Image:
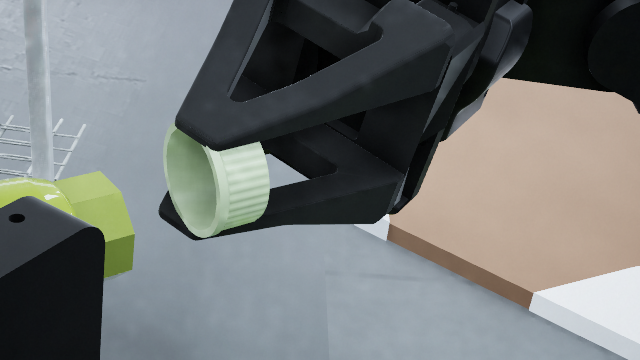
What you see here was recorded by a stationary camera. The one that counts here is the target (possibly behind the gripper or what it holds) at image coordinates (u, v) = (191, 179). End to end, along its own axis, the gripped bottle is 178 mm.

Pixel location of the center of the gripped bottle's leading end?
(108, 224)
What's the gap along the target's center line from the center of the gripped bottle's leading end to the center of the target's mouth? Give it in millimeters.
30.3 mm
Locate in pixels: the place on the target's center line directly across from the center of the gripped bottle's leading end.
(84, 207)
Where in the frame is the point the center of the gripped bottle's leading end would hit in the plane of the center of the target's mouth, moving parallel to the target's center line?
(217, 195)
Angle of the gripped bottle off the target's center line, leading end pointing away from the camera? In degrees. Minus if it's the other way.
+5
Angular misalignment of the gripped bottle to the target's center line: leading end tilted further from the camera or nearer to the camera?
Further
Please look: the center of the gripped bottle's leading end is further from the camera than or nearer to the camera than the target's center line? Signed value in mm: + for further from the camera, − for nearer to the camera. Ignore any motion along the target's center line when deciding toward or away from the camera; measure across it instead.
-13.3
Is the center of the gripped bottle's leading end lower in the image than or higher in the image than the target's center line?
Lower
